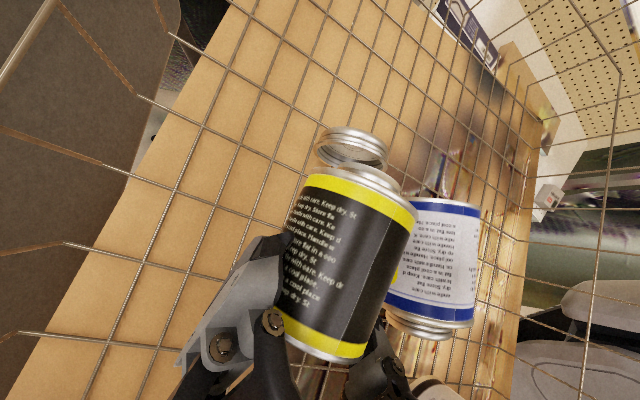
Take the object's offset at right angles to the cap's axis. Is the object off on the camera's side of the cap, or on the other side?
the camera's side

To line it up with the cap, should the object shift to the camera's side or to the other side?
the other side

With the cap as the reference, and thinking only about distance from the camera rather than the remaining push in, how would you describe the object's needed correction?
Further from the camera

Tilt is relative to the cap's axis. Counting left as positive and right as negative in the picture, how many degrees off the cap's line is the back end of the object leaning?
8°

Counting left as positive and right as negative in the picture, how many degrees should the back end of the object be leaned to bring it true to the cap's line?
-8°

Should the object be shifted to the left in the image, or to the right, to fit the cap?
It should be shifted to the left.
